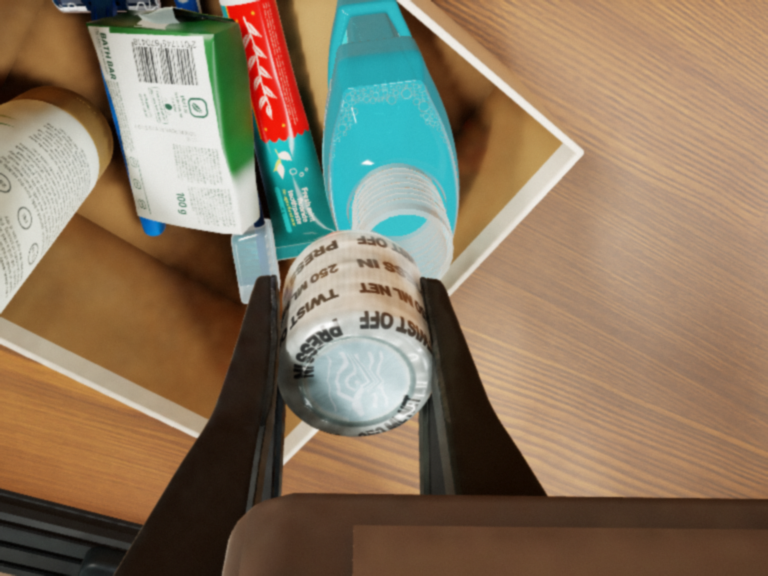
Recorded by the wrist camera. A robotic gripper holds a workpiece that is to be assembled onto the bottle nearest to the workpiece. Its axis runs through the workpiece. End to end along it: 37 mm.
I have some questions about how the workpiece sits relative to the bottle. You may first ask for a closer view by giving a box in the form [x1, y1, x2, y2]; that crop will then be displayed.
[190, 120, 510, 440]
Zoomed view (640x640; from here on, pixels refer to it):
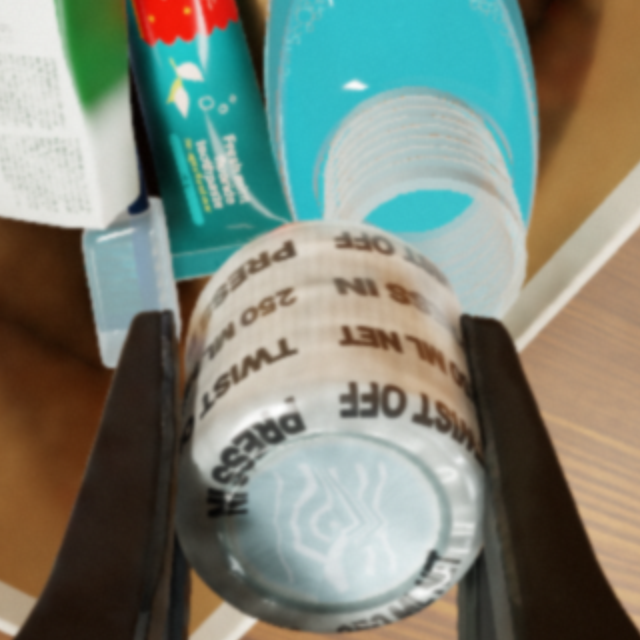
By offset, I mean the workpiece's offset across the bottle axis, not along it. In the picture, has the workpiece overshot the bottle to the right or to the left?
It has overshot to the left.
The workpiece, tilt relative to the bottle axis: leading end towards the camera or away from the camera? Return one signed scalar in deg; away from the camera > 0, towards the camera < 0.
0
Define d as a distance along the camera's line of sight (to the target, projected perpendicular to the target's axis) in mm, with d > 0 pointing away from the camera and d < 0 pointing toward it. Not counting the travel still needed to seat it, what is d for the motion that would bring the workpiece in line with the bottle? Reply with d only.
-6
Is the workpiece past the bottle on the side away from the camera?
Yes
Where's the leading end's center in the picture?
[327, 329]
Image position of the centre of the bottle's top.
[429, 267]
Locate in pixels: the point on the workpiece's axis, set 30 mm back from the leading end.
[332, 483]
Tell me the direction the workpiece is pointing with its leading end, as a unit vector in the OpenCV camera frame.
[-0.05, -0.52, 0.85]
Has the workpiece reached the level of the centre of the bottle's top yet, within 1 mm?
No
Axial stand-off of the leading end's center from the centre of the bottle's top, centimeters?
0.3 cm
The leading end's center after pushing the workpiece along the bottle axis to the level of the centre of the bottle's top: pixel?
[327, 317]
